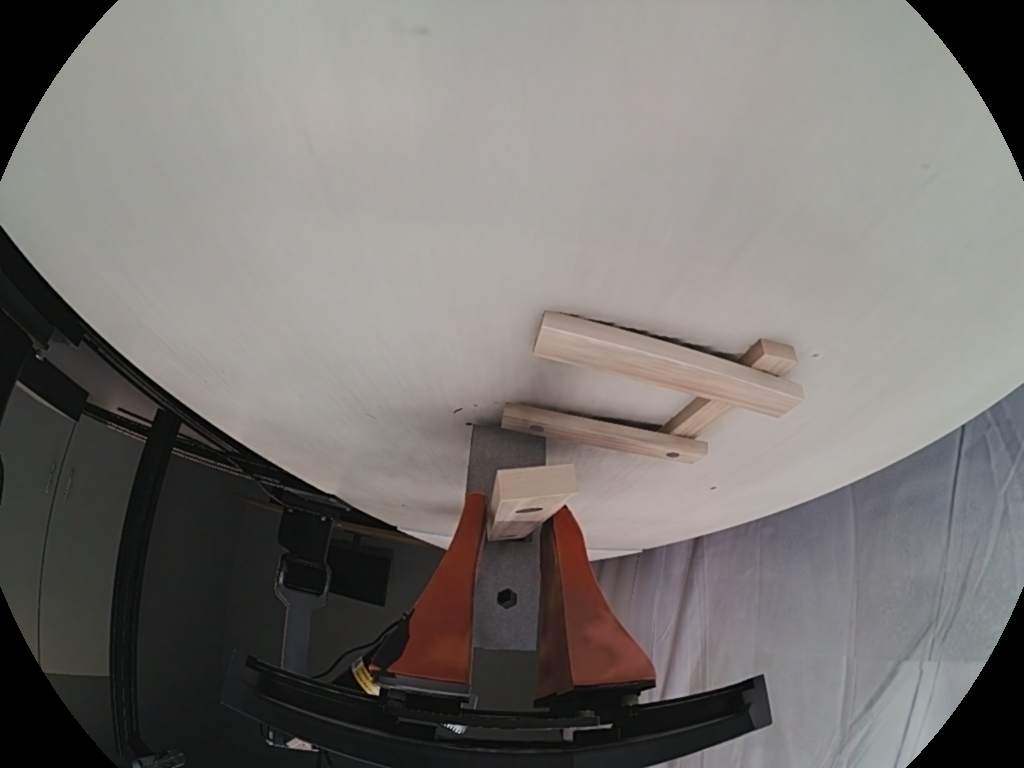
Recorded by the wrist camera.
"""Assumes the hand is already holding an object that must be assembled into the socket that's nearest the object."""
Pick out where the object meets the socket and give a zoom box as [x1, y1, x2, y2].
[440, 480, 560, 600]
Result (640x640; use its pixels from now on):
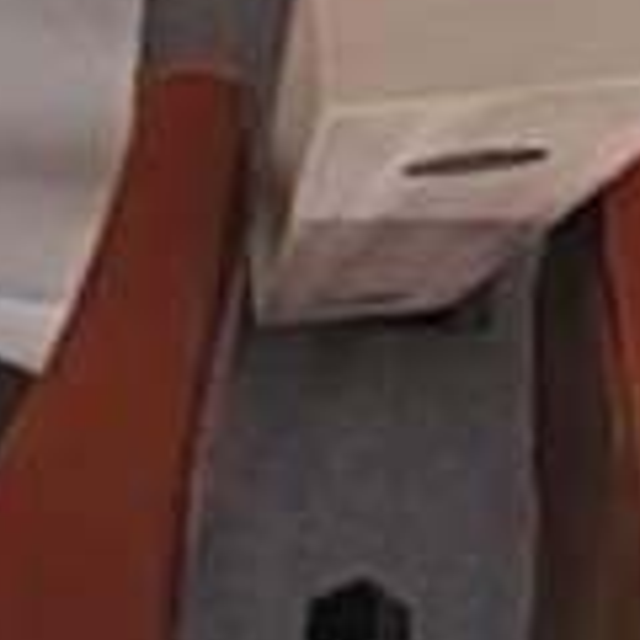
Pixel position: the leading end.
(348, 279)
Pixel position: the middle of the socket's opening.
(383, 269)
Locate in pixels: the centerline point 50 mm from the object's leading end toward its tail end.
(395, 207)
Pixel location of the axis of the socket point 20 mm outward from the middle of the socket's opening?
(406, 247)
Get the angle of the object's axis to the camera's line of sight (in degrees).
7 deg
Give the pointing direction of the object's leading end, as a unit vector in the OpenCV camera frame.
[-0.08, 0.47, 0.88]
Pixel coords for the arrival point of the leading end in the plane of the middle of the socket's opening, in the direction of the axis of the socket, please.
(345, 282)
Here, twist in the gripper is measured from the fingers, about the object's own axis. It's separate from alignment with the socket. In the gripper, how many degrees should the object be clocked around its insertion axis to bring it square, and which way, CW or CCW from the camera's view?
10° CW
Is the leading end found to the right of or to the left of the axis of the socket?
left
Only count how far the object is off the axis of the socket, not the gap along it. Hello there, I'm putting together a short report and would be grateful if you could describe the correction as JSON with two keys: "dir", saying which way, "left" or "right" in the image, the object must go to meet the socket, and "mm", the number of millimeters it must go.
{"dir": "right", "mm": 3.7}
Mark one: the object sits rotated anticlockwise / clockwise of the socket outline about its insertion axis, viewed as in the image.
anticlockwise
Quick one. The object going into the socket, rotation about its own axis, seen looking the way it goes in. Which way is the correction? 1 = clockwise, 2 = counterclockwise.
1
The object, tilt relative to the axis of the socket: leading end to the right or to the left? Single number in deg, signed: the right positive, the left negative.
1
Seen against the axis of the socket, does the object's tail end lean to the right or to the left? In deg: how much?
left, 1 deg
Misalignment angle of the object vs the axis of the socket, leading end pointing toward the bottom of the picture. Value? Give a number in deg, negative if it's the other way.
1
